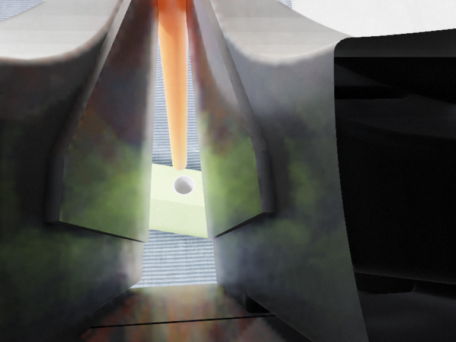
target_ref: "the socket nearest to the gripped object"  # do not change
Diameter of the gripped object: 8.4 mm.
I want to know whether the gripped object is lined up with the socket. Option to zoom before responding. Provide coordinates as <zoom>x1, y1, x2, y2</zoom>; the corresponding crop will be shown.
<zoom>120, 120, 220, 220</zoom>
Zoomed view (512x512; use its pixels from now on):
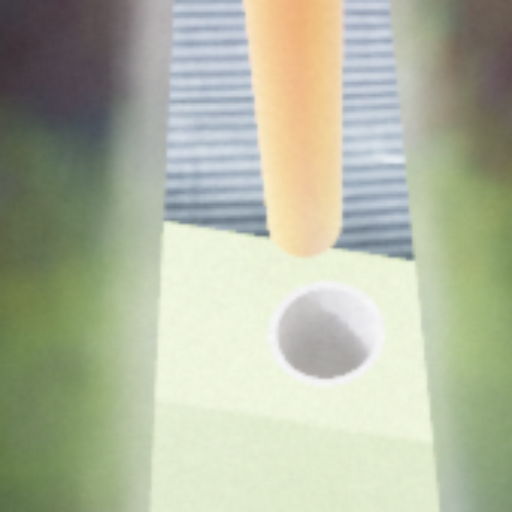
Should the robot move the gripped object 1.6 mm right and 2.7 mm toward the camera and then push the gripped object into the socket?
No. Tilt the gripped object's tail end 13° away from the camera, pivoting on its leading end. Then make that move, and guide it straight in.
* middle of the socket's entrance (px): [326, 333]
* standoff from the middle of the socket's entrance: 24.0 mm
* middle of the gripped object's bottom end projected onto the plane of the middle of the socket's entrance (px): [312, 315]
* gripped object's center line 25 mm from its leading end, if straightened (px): [294, 111]
